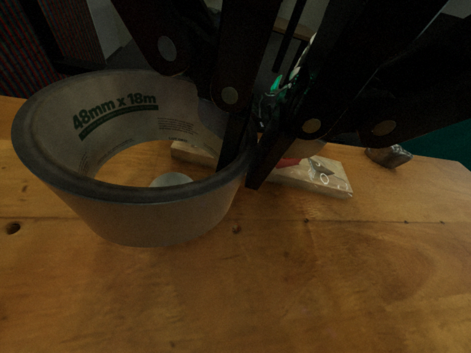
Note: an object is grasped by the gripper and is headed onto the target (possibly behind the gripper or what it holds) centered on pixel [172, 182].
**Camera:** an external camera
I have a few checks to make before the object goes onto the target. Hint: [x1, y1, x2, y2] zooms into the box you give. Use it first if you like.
[0, 20, 260, 280]
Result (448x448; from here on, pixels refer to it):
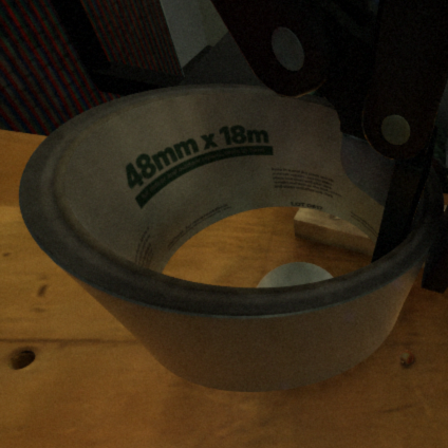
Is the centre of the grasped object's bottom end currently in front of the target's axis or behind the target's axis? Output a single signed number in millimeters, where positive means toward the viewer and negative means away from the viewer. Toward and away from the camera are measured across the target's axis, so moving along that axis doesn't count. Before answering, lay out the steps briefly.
Bottom at (286, 272), target at (297, 280)
Gap along the axis ≈ 9.5 mm
Pushed straight on, it lands at (288, 286)
Its miss has a component of 5.0 px toward the viewer
Scale that way ≈ 1.97 px/mm
Offset = 5.0 / 1.97 = 2.5 mm
=> 2.5
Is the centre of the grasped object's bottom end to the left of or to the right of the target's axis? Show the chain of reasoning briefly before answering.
Bottom at (286, 272), target at (297, 280)
Gap along the axis ≈ 9.5 mm
Pushed straight on, it lands at (288, 286)
Its miss has a component of 10.2 px to the left
Scale that way ≈ 2.59 px/mm
Offset = 10.2 / 2.59 = 3.9 mm
=> Left
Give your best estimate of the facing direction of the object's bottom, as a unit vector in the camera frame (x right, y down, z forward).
[-0.24, 0.61, 0.75]
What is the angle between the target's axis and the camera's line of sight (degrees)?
36 degrees
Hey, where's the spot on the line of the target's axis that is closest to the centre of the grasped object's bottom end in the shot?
(297, 266)
